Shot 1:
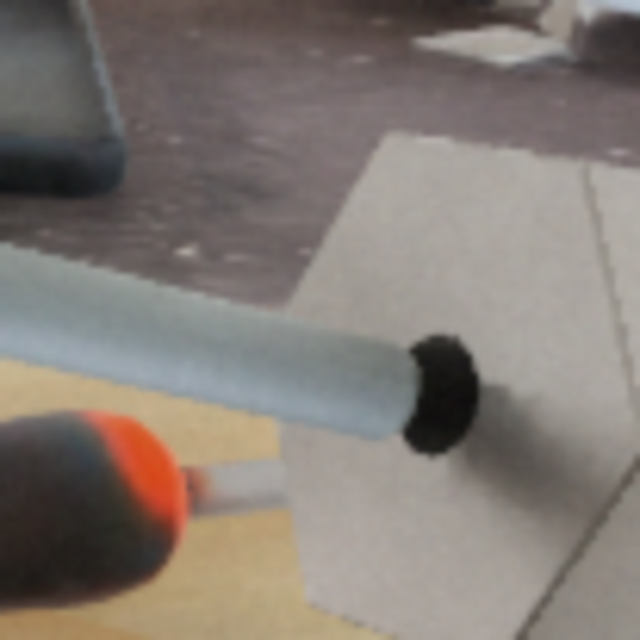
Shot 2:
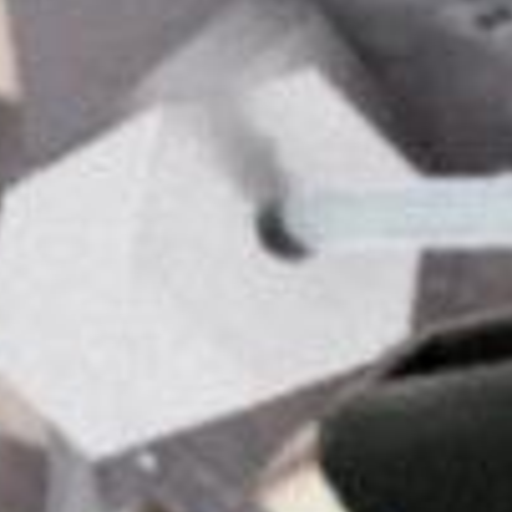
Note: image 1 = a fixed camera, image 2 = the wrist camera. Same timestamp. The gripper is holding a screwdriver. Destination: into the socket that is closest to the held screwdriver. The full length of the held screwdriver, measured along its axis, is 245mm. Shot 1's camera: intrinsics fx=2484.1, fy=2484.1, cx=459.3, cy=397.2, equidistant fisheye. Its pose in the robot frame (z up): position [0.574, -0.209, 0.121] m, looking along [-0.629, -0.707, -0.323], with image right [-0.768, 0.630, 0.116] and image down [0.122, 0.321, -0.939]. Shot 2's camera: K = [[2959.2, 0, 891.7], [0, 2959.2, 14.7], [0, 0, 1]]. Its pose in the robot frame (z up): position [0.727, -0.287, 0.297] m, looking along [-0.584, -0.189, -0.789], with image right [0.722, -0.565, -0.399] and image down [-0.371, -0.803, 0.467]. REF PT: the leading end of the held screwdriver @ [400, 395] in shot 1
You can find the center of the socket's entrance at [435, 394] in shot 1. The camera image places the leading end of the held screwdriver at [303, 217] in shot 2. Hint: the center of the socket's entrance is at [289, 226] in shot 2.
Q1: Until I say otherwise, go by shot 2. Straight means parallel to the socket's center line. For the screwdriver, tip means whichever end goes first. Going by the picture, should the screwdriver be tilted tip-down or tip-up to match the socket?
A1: tip-down
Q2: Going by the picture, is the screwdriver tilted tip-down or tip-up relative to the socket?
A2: tip-up
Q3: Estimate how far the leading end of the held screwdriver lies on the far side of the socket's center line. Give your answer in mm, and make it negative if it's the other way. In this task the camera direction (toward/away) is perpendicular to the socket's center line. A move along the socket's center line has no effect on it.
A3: 0
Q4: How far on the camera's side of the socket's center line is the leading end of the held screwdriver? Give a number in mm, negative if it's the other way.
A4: 0
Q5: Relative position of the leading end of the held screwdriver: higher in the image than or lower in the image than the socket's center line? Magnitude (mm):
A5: 0 mm
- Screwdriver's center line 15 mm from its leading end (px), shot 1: [211, 349]
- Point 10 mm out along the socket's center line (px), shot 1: [325, 384]
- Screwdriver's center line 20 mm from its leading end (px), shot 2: [399, 213]
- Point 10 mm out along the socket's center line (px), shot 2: [331, 206]
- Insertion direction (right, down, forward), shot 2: [-0.63, 0.27, 0.73]
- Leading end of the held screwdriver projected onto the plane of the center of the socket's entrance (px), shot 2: [289, 223]
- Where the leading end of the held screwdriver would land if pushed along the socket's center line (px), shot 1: [436, 399]
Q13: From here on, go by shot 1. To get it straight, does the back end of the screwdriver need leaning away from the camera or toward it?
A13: Toward the camera
